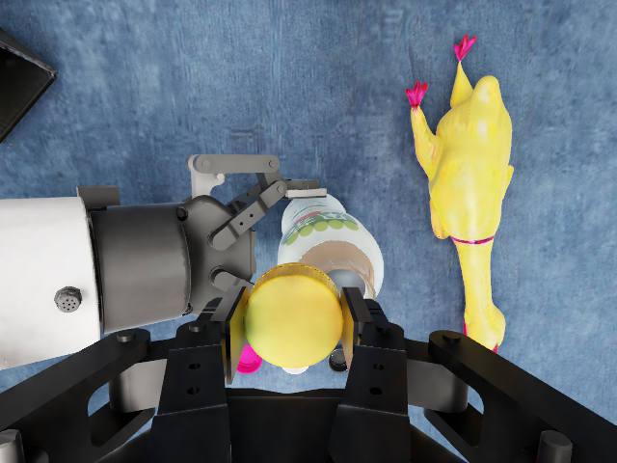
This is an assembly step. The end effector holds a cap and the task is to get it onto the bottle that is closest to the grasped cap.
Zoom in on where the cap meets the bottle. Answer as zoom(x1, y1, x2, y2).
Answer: zoom(150, 130, 460, 440)
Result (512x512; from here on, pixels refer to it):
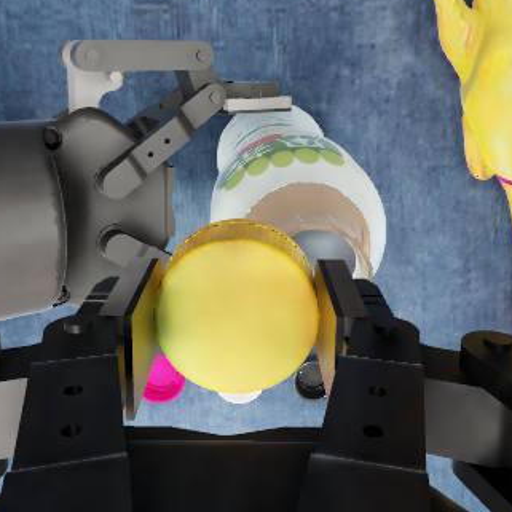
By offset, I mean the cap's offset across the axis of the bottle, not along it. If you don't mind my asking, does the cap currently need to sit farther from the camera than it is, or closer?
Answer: farther
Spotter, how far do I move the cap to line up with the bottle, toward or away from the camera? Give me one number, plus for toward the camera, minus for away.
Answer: -8.7 mm
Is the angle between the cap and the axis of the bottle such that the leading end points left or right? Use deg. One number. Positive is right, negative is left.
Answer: 3.3
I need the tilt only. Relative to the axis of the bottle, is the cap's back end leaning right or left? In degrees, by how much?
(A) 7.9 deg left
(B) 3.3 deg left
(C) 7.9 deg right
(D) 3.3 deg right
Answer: B
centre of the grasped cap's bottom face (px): (238, 291)
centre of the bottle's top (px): (315, 281)
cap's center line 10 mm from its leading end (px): (237, 307)
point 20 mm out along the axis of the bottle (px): (327, 310)
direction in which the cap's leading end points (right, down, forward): [-0.01, -0.18, 0.98]
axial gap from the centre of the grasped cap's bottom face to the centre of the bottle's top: 15.2 mm
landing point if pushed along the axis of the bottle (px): (237, 270)
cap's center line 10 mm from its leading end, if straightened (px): (239, 307)
